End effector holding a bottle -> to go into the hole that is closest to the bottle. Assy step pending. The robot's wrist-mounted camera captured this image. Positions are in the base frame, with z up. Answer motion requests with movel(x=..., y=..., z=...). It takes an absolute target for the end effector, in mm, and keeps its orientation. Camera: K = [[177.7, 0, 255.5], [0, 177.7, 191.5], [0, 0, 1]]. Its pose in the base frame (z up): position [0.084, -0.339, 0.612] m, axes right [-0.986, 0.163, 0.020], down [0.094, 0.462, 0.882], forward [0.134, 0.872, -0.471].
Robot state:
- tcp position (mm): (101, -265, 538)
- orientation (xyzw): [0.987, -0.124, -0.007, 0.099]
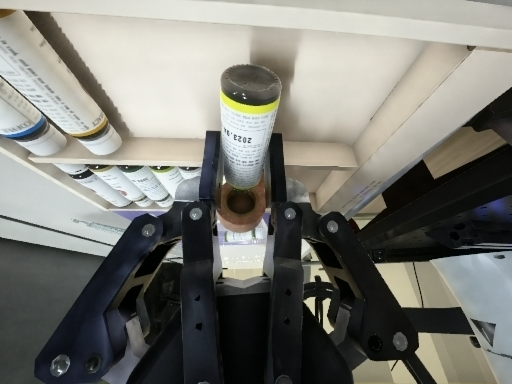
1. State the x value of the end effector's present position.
101 mm
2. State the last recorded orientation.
[0.987, -0.124, -0.007, 0.099]
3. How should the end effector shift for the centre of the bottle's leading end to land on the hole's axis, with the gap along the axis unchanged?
movel(x=100, y=-265, z=534)
